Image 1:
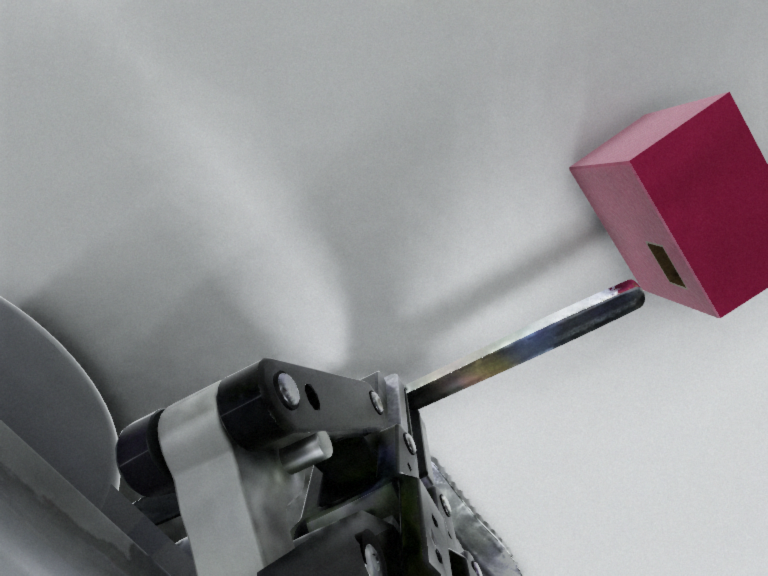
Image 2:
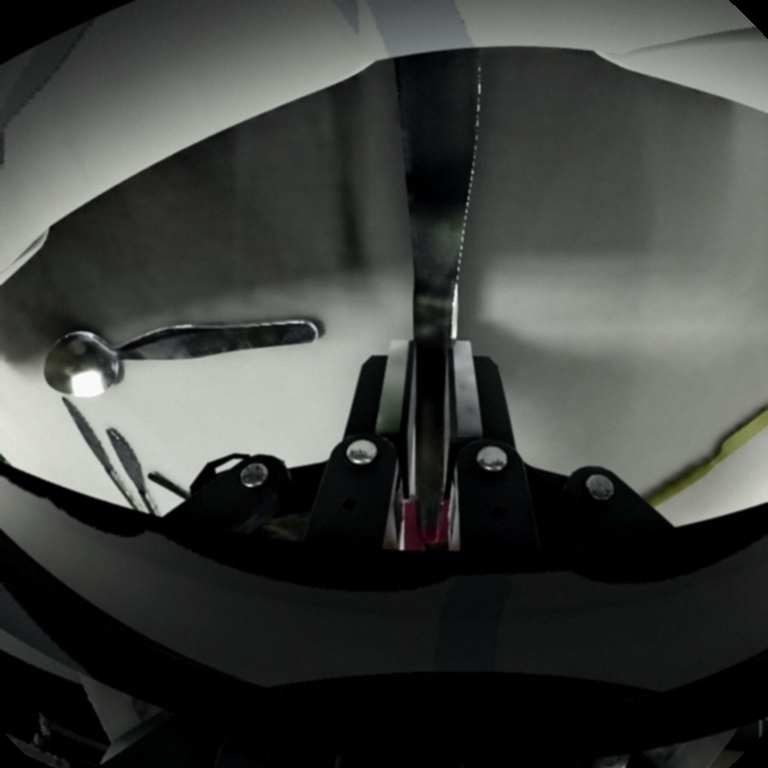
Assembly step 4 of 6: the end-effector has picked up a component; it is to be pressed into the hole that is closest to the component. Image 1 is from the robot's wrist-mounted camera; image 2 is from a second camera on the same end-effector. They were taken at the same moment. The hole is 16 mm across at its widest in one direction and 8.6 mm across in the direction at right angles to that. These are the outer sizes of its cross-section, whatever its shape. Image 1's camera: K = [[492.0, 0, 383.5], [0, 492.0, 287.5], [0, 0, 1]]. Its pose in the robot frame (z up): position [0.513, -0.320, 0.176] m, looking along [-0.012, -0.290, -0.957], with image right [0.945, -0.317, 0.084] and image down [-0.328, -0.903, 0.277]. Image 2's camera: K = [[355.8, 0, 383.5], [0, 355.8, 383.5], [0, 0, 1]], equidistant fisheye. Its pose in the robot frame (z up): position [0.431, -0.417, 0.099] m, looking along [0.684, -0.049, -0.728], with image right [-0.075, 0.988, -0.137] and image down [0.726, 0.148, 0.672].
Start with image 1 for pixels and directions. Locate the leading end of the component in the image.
(641, 290)

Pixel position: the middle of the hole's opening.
(666, 264)

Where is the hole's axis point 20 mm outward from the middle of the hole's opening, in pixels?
(611, 301)

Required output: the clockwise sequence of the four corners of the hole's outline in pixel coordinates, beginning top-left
(646, 242), (661, 246), (686, 287), (670, 282)

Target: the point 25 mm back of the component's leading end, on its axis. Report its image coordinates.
(568, 323)

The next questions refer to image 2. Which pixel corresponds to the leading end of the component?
(428, 538)

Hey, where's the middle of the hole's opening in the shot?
(438, 549)

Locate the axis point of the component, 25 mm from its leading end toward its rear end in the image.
(430, 510)

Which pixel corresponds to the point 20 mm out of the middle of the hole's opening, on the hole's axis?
(435, 533)

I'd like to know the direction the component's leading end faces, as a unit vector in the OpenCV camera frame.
[0.07, 0.80, 0.60]

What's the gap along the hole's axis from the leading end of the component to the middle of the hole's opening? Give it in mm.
9.6 mm

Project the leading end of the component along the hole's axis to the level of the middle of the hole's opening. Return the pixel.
(430, 545)

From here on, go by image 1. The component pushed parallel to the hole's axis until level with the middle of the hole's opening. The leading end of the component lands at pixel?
(667, 273)

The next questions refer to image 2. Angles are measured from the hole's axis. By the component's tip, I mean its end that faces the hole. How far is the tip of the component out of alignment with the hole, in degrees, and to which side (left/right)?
9 degrees, left

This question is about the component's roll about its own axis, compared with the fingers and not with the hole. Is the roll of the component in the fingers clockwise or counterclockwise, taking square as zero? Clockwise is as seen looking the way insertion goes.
Clockwise

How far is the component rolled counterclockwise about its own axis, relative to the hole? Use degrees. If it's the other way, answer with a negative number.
-23

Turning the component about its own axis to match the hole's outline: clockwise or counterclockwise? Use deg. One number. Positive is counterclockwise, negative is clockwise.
23

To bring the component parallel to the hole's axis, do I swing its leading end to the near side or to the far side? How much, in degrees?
3° to the far side

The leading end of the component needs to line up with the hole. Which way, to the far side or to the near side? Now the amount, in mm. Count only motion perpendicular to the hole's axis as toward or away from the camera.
3.4 mm to the near side

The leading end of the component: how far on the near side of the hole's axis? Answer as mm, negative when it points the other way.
-3.4

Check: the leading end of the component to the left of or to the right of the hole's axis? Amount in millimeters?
3.4 mm left

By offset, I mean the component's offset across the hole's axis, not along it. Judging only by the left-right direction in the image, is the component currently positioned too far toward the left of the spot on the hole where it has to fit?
Yes

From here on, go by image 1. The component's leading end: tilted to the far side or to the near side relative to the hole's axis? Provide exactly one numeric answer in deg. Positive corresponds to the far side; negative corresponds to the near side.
0
